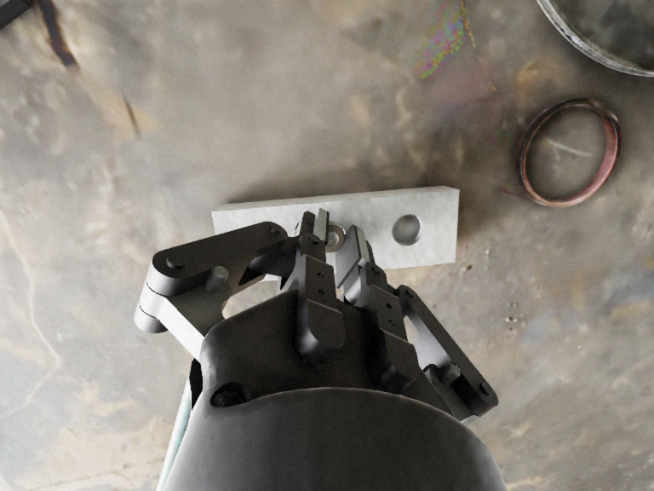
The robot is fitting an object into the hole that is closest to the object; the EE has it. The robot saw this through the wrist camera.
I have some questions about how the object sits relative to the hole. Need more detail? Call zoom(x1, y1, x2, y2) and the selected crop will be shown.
zoom(290, 170, 390, 270)
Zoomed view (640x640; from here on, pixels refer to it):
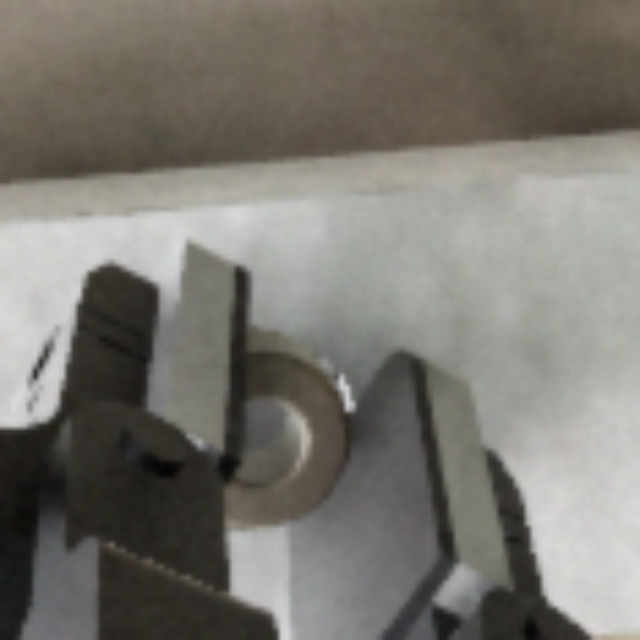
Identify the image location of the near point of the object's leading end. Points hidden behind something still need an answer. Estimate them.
(218, 329)
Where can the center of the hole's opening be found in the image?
(250, 432)
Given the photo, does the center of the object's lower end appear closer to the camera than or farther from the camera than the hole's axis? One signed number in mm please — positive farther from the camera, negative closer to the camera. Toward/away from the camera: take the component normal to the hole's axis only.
-2.9
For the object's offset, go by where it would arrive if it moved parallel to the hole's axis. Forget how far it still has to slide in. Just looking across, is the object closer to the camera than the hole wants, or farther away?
closer
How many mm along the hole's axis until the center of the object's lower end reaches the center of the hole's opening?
2.9 mm
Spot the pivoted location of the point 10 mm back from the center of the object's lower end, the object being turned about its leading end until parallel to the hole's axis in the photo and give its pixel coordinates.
(255, 440)
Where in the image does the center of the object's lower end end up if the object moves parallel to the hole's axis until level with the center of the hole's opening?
(243, 403)
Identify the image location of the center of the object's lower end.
(245, 411)
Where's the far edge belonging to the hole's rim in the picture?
(281, 526)
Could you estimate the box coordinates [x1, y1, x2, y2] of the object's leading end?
[156, 324, 333, 496]
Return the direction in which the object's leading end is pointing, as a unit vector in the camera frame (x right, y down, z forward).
[-0.12, -0.30, 0.95]
